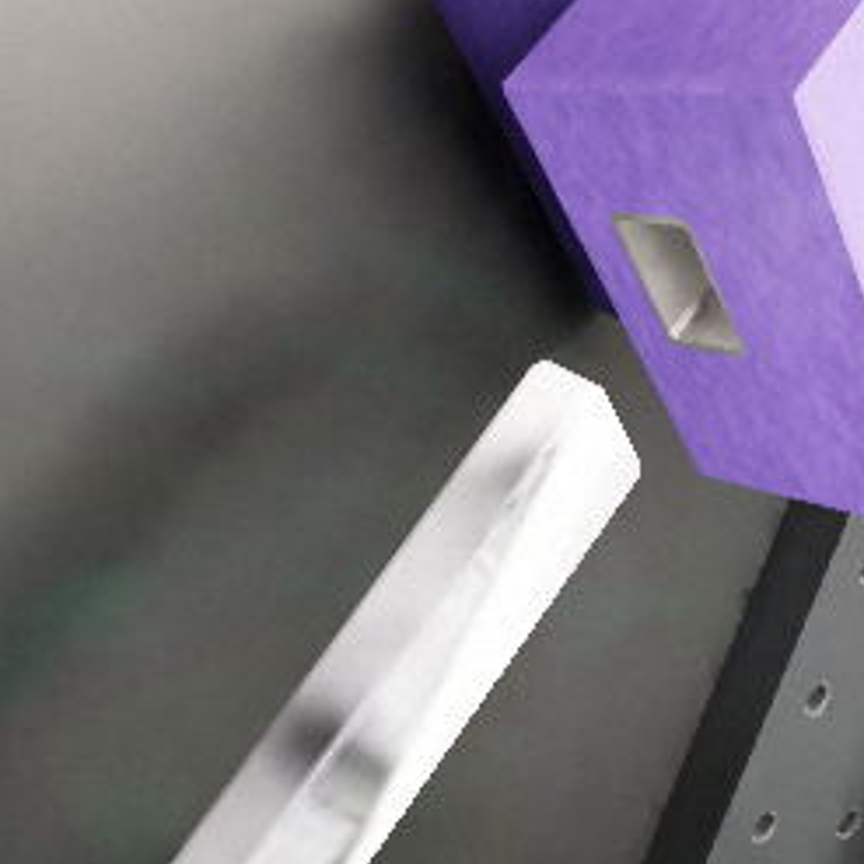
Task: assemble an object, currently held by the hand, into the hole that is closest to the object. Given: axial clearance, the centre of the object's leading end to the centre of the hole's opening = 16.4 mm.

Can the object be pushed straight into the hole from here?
Not yet. Swing the object's rear end 12 degrees to the near side, pivoting on its leading end. Roll it 11 degrees counterclockwise, as seen from its rear end. Then guide it straight in.

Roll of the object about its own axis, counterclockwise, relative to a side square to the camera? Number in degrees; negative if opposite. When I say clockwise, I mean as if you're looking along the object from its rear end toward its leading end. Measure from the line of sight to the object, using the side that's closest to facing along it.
32

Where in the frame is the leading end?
[596, 406]

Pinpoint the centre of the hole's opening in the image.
[678, 286]

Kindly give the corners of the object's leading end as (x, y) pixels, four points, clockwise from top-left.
[538, 351], [602, 382], [651, 459], [591, 428]

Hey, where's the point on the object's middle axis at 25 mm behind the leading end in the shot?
[445, 617]

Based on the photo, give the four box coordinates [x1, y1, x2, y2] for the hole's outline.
[613, 219, 742, 351]

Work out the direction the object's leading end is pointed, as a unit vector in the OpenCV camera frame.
[0.59, -0.79, 0.19]

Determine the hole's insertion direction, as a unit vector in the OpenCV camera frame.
[0.57, -0.72, 0.39]

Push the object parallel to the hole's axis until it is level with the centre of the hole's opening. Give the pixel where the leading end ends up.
[682, 289]
